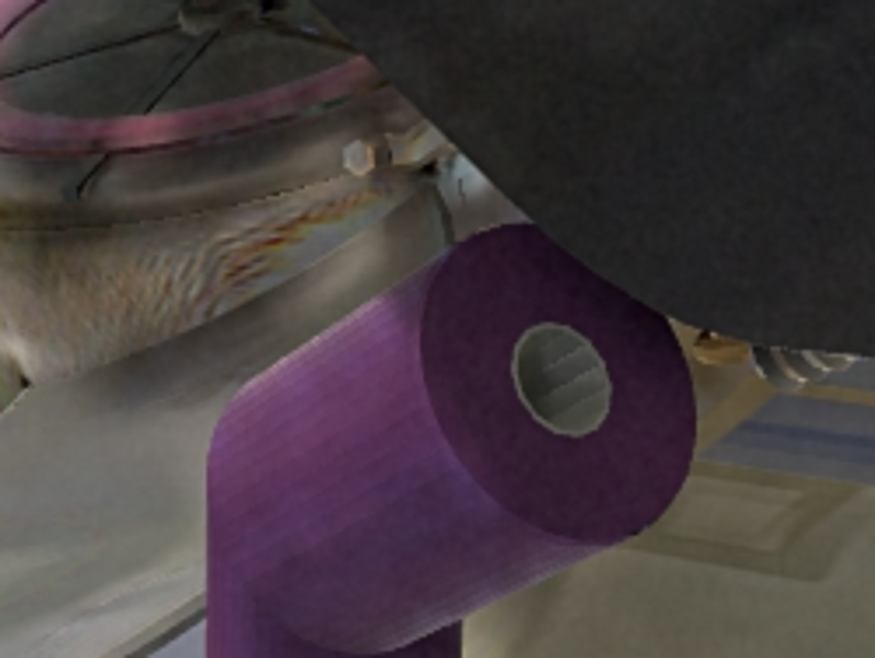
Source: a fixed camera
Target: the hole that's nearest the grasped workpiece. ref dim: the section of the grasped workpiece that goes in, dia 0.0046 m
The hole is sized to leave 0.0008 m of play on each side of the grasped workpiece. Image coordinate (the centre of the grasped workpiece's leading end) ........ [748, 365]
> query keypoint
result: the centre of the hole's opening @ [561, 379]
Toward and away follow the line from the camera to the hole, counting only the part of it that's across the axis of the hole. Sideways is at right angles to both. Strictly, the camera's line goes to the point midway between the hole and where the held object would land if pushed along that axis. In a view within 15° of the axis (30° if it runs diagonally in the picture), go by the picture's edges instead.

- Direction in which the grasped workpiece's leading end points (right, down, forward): [-0.62, 0.31, 0.72]
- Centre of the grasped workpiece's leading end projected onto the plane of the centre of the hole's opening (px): [651, 416]
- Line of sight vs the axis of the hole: 42.7°
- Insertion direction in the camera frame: [-0.46, 0.29, 0.84]

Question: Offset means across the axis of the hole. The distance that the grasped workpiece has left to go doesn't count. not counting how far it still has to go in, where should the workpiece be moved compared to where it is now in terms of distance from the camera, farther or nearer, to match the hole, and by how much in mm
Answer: nearer, 4.5 mm

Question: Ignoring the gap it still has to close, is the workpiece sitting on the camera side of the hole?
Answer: No
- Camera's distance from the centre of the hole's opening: 15.6 cm

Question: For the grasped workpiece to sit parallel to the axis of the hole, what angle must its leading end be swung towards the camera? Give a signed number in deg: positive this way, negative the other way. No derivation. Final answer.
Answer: -10.8

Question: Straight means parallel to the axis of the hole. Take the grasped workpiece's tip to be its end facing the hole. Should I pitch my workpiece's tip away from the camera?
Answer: Yes.
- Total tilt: 11.2°
